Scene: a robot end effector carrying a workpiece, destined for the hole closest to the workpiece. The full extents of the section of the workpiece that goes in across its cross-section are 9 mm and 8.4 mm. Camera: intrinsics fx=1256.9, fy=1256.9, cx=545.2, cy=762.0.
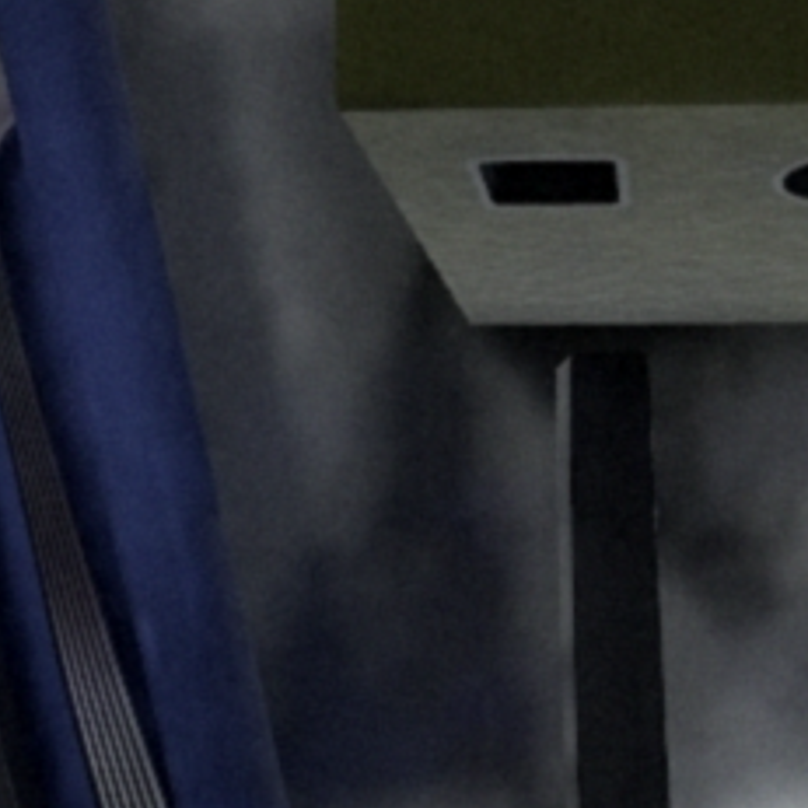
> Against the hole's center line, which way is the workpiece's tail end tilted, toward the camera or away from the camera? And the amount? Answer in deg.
Away, 2 degrees

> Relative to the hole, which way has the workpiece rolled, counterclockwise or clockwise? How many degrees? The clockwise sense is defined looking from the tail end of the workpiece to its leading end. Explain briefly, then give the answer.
Across its leading end, its midline runs from (562, 359) to (641, 357)
Matched to the hole, that would run from (561, 360) to (642, 355)
So it's rolled about 15° clockwise
So: Clockwise, 15 degrees

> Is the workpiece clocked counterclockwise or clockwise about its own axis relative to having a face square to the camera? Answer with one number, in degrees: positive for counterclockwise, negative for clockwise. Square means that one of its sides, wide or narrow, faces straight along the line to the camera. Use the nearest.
-13

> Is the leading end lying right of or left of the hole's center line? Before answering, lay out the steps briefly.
Leading end at (602, 358), hole at (551, 183)
Gap along the axis ≈ 17.7 mm
Pushed straight in, it lands at (605, 183)
Its miss has a component of 54.7 px right
Scale that way ≈ 9.6 px/mm
Offset = 54.7 / 9.6 = 5.7 mm
So: Right

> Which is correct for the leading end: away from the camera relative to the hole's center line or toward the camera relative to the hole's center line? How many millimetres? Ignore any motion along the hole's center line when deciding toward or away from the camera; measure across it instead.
Toward, 0.2 mm

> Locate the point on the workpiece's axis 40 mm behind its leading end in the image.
(616, 733)

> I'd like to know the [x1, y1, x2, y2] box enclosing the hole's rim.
[475, 159, 620, 205]

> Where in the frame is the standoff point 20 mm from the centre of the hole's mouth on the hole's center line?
(547, 380)

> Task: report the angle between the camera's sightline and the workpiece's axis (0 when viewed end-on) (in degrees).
81 degrees

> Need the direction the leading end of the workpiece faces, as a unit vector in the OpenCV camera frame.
[-0.05, -0.99, -0.14]
